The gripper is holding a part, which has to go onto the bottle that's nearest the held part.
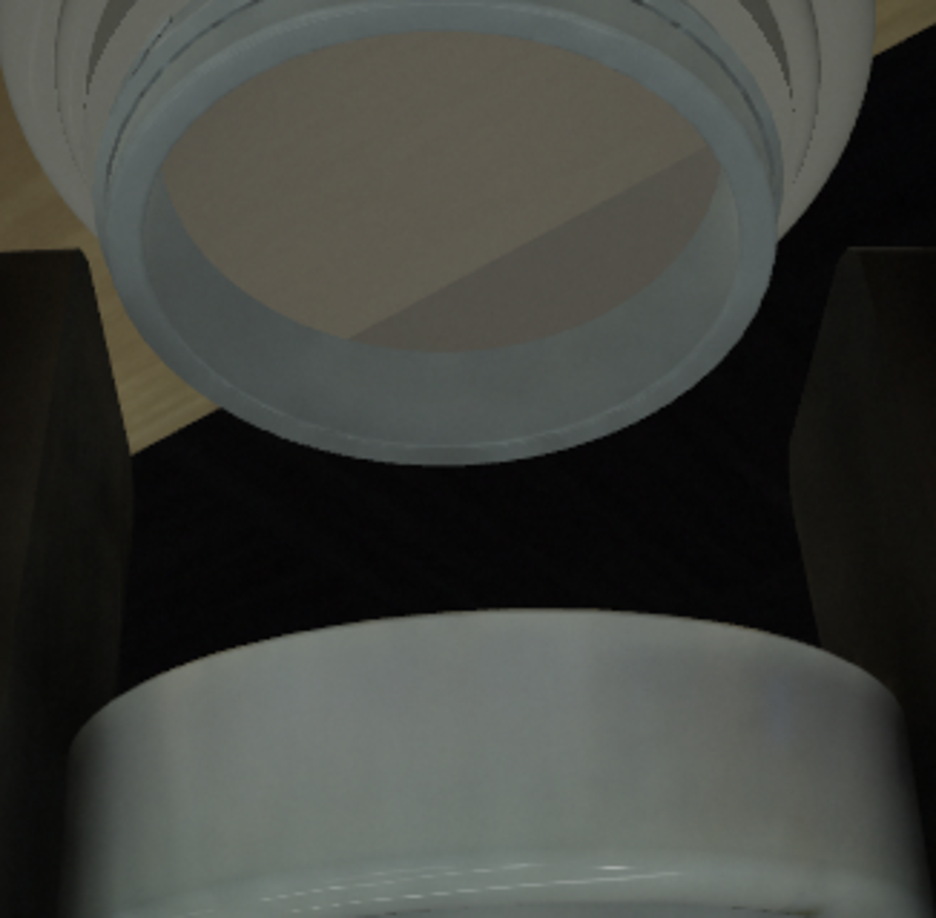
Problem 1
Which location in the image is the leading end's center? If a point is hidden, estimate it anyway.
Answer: (490, 765)
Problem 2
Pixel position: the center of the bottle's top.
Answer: (444, 272)
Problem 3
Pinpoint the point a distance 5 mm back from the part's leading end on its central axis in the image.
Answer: (495, 868)
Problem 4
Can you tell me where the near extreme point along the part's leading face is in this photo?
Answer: (493, 604)
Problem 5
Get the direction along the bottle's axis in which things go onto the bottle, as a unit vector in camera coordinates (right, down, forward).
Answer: [-0.04, -0.80, 0.59]
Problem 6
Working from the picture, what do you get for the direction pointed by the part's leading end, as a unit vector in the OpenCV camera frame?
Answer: [-0.05, -0.88, 0.48]
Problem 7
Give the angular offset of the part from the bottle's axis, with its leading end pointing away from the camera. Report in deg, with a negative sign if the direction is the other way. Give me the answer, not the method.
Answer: -8
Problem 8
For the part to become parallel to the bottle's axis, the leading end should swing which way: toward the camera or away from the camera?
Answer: Away
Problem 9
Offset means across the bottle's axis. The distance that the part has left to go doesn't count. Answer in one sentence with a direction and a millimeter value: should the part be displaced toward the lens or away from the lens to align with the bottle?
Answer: It should be displaced 12 mm toward the lens.
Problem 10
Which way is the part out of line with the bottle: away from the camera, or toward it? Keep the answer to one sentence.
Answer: It is out of line away from the camera.
